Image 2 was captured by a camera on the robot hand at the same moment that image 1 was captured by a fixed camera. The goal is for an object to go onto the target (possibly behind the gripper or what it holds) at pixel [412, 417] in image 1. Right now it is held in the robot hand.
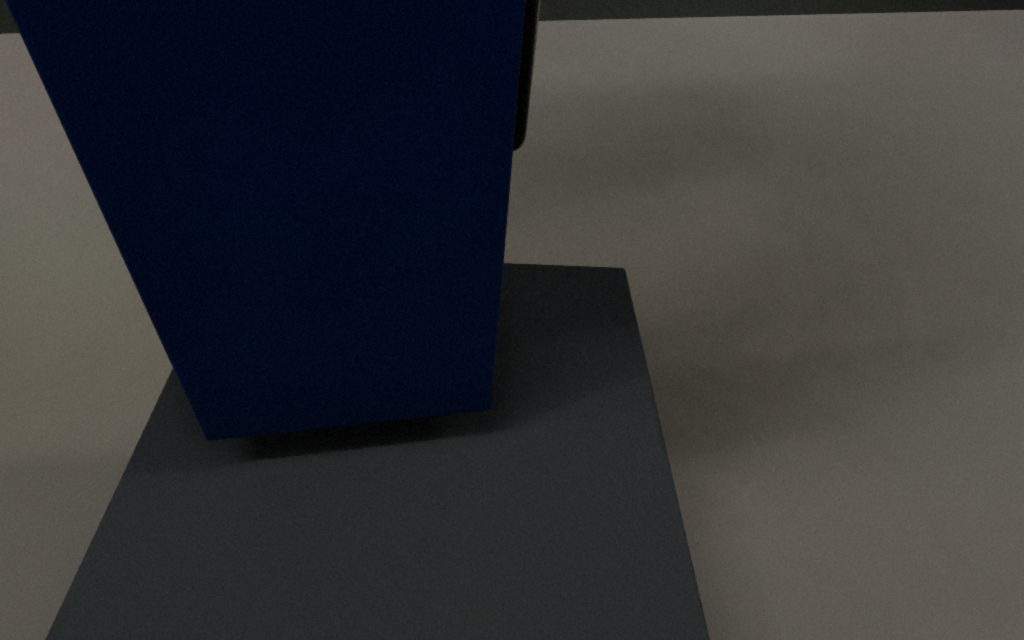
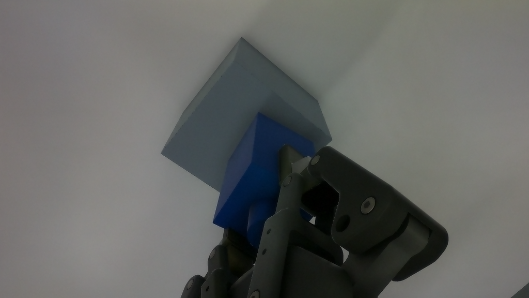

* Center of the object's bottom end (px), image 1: [351, 325]
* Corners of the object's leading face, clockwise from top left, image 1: [234, 254], [457, 240], [492, 411], [205, 442]
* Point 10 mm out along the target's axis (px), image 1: [410, 380]
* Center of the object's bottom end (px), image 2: [269, 152]
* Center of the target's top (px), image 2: [245, 146]
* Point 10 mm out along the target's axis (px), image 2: [244, 153]
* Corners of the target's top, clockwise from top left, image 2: [234, 59], [333, 139], [254, 216], [159, 153]
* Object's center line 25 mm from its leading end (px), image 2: [269, 169]
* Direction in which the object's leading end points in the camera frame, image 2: [0.03, -0.45, 0.89]
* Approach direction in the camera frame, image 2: [0.00, -0.47, 0.88]
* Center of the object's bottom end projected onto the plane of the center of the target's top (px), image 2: [269, 145]
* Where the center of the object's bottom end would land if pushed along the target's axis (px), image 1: [356, 360]
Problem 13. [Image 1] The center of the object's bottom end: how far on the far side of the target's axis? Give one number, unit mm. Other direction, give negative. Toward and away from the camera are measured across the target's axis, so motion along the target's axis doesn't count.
15.3
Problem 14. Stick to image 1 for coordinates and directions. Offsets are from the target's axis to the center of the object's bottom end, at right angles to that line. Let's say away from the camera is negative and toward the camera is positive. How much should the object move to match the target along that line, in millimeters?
+15.3 mm
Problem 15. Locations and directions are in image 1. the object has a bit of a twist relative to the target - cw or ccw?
ccw
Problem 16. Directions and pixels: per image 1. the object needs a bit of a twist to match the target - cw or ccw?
cw
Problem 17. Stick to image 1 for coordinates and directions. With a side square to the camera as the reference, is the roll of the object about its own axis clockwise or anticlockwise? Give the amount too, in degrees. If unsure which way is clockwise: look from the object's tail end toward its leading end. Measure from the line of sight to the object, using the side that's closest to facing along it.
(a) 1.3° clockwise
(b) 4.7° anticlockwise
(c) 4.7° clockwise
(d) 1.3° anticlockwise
c
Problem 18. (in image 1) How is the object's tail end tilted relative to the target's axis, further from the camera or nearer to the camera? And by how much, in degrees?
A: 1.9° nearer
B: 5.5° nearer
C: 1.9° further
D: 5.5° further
A
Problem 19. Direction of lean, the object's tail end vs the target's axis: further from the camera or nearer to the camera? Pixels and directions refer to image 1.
Nearer
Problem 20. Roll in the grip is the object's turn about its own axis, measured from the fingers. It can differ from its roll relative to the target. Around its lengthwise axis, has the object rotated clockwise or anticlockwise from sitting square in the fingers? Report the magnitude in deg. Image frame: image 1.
9.2° anticlockwise
